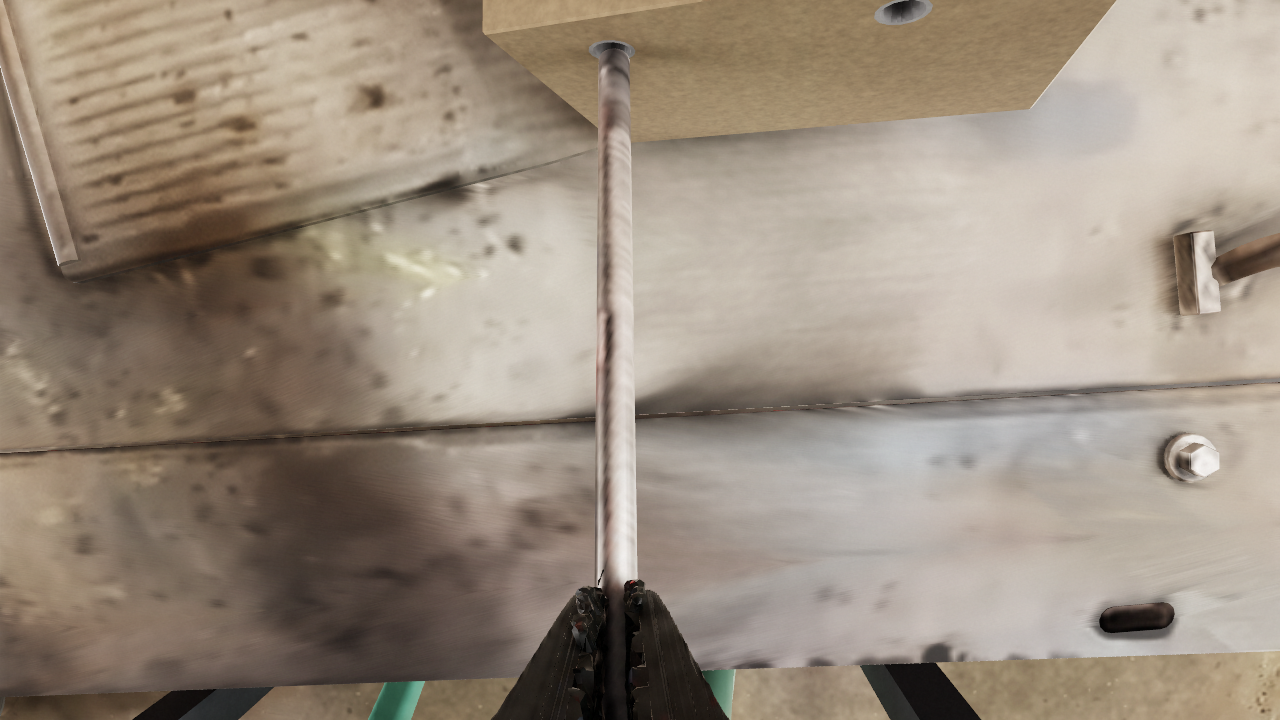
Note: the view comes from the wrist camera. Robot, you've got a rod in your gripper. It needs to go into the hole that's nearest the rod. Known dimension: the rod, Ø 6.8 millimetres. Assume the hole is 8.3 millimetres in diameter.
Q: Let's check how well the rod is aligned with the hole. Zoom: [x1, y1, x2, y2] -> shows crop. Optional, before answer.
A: [520, 0, 730, 210]
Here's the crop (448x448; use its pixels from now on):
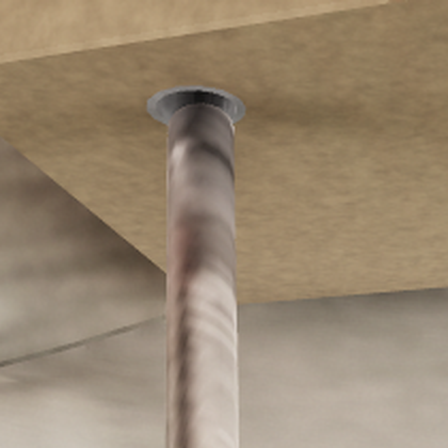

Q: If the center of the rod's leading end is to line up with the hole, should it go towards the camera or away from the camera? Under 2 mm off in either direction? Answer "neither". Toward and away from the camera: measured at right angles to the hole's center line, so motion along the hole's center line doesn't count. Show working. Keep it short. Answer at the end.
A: Leading end at (200, 130), hole at (196, 108)
Gap along the axis ≈ 2.3 mm
Pushed straight in, it lands at (201, 107)
Its miss has a component of 2.0 px towards the camera
Scale that way ≈ 4.42 px/mm
Offset = 2.0 / 4.42 = 0.5 mm
Final answer: neither

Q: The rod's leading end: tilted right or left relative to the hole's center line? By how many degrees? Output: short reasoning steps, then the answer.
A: Leading end at (200, 130)
30 mm back along its center line: (201, 376)
If it were straight, that would be at (196, 429)
The difference has a component of 4.1 px right
At about 10.22 px/mm, that's 4.1 / 10.22 = 0.4 mm
Its back end leans asin(0.4 / 30) = 1° that way, so its leading end points left
Final answer: left, 1°

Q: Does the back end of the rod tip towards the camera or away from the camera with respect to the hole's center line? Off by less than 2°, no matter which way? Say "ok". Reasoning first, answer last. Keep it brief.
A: If it were straight, the rod would be seen about 67° from end-on
It's seen about 44° from end-on
Its back end leans 67 - 44 = 23° towards the camera, so its leading end points away from the camera
Final answer: towards
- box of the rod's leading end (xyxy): [167, 103, 233, 156]
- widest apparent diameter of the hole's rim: 81 px
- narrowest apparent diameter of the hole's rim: 36 px
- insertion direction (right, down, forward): [0.02, -1.00, -0.04]
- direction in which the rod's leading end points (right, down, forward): [-0.02, -0.93, 0.35]
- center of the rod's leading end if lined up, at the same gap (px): (195, 132)
